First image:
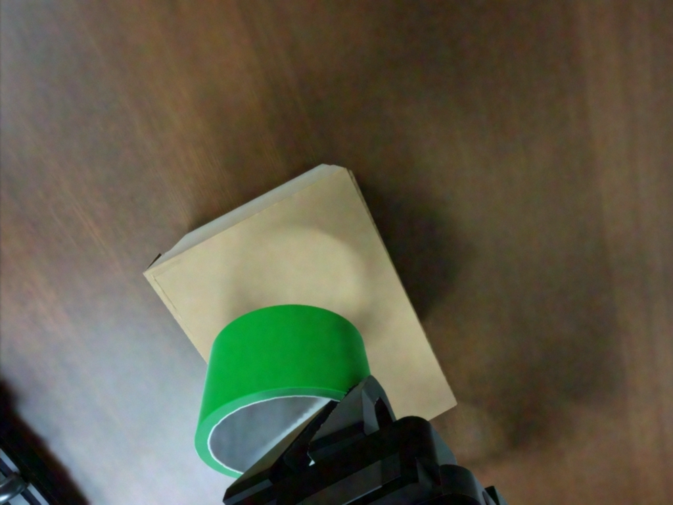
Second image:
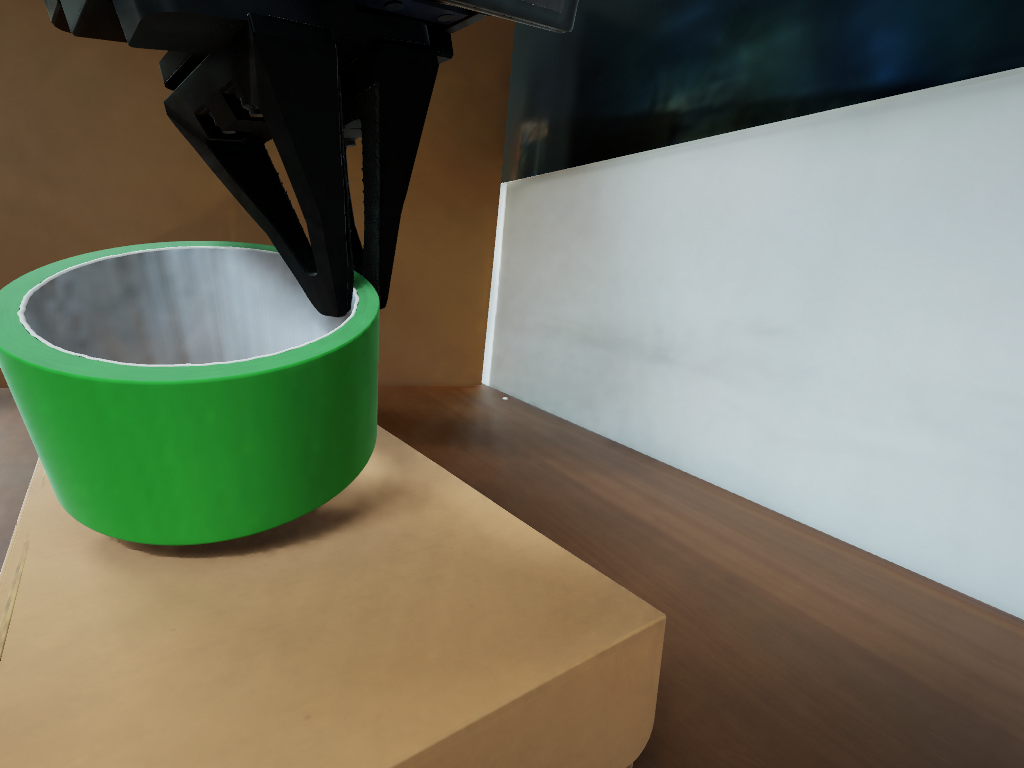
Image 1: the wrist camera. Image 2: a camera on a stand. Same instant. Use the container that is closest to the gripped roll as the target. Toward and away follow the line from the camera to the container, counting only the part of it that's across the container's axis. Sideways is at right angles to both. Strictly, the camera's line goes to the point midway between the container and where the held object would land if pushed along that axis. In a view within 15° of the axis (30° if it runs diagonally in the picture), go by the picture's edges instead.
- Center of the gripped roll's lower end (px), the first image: (289, 358)
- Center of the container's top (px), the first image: (319, 348)
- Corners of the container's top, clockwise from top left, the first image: (138, 274), (346, 165), (459, 406), (298, 492)
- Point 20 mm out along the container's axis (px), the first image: (323, 365)
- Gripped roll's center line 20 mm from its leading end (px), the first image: (289, 388)
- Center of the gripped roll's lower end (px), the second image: (232, 434)
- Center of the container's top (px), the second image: (293, 511)
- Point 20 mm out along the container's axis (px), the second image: (295, 453)
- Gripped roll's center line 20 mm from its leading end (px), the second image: (224, 382)
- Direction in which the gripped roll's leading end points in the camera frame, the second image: [-0.16, 0.84, 0.52]
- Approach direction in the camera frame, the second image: [-0.11, 0.98, 0.18]
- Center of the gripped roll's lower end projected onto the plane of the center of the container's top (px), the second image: (231, 499)
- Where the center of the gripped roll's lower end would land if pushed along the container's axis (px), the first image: (287, 339)
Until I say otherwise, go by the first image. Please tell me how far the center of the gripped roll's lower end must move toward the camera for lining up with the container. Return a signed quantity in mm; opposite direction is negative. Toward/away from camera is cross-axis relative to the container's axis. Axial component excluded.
-10.5
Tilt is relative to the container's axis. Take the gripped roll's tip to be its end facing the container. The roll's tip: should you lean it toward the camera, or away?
away
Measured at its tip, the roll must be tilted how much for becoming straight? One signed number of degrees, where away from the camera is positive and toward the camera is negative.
+21°
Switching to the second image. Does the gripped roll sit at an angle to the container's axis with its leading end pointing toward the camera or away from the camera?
Away
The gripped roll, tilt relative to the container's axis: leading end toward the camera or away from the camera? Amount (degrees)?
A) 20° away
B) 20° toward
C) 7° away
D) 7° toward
A
